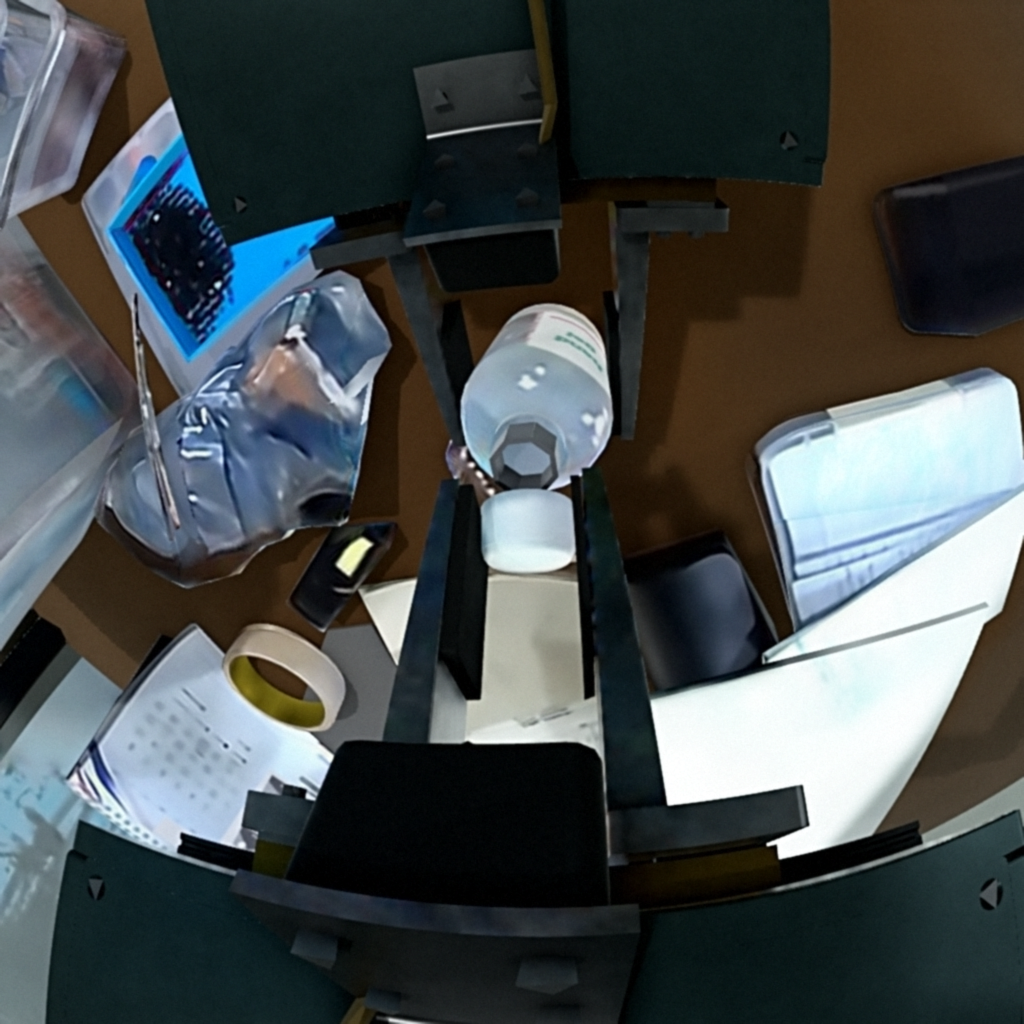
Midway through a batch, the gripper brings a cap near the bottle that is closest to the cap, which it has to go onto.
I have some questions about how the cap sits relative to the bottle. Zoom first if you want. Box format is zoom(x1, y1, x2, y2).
zoom(430, 380, 650, 600)
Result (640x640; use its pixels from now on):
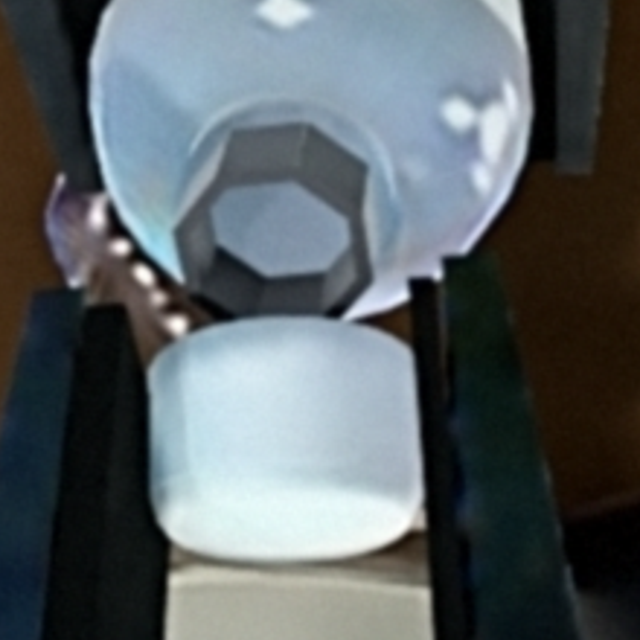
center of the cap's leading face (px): (283, 376)
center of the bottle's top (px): (273, 257)
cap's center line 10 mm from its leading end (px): (286, 491)
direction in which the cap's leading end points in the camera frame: [-0.01, -0.92, 0.40]
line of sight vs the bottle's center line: 28.6 deg
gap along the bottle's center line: 7 mm
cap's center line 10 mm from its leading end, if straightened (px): (270, 446)
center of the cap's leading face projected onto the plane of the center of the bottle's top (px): (291, 332)

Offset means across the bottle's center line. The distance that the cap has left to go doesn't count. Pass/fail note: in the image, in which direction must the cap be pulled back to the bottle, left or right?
Left

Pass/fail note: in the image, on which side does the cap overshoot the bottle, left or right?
Right

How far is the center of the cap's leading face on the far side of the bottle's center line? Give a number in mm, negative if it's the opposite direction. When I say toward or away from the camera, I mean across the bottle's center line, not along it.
7

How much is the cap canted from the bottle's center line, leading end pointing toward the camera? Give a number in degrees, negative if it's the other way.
32.5

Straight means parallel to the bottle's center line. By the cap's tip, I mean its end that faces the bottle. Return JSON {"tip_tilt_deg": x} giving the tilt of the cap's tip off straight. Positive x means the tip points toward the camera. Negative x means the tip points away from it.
{"tip_tilt_deg": 32.5}

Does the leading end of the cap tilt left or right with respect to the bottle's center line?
left
